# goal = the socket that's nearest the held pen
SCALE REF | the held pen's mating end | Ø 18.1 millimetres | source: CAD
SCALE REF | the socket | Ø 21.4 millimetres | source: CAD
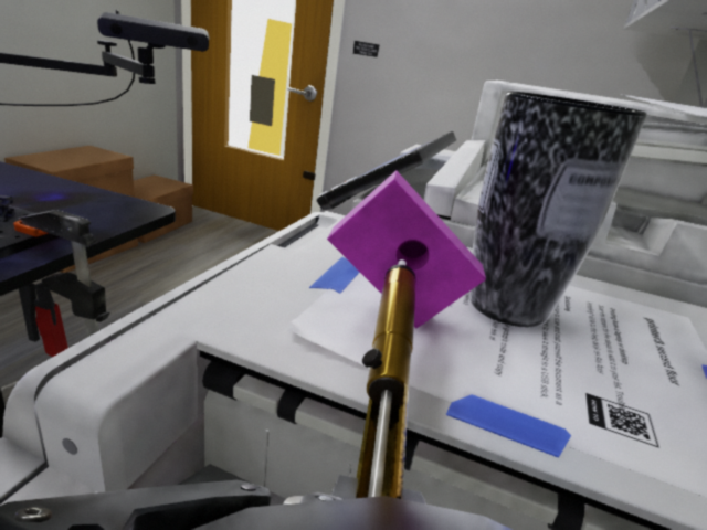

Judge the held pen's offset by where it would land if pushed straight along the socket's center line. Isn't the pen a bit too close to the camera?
No
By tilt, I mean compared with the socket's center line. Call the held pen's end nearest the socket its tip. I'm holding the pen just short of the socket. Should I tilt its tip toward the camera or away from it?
Away from the camera.
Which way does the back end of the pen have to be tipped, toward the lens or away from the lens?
Toward the lens
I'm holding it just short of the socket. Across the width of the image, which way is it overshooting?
To the left.
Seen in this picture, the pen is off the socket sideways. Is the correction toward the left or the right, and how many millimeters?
Toward the right, 6 mm
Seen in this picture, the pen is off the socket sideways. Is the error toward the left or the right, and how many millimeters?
Toward the left, 6 mm
